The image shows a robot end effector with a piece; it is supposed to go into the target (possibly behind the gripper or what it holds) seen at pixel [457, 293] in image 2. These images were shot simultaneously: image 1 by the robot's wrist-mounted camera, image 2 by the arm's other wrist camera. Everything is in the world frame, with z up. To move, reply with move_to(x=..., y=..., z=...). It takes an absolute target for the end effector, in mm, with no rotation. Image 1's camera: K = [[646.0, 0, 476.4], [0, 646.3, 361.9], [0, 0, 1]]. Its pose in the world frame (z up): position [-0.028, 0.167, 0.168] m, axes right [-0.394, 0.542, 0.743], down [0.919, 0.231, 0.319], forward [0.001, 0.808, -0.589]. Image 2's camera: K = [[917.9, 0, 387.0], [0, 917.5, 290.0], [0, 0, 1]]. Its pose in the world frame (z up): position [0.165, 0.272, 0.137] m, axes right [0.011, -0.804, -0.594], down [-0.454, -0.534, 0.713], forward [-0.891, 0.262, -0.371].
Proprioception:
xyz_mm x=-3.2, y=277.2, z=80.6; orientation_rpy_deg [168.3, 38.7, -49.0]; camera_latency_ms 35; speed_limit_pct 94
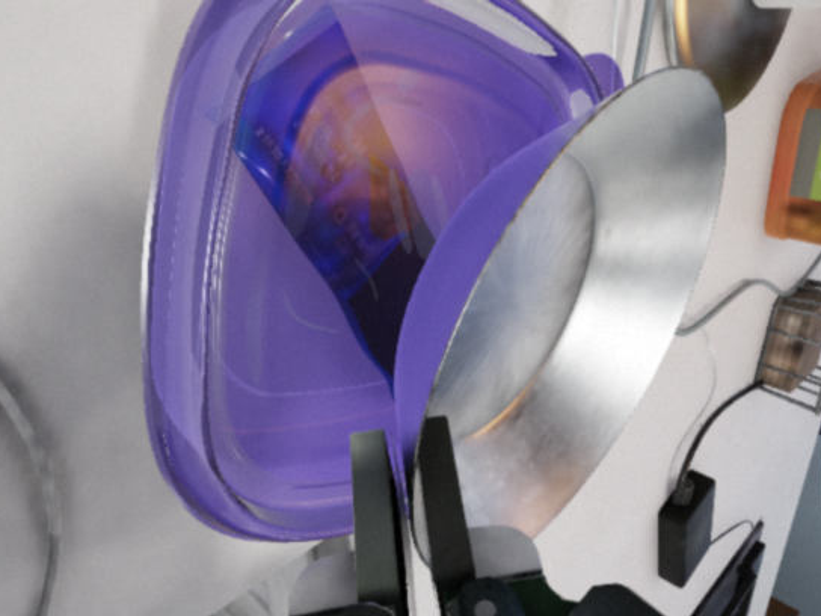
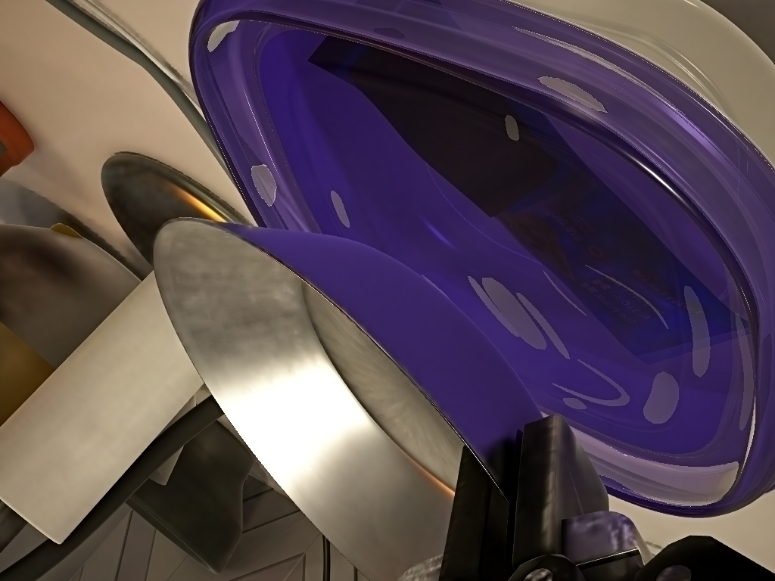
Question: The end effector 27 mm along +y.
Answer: move_to(x=-3.2, y=304.2, z=80.6)
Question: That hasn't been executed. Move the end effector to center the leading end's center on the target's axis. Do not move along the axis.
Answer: move_to(x=-4.0, y=284.5, z=80.6)
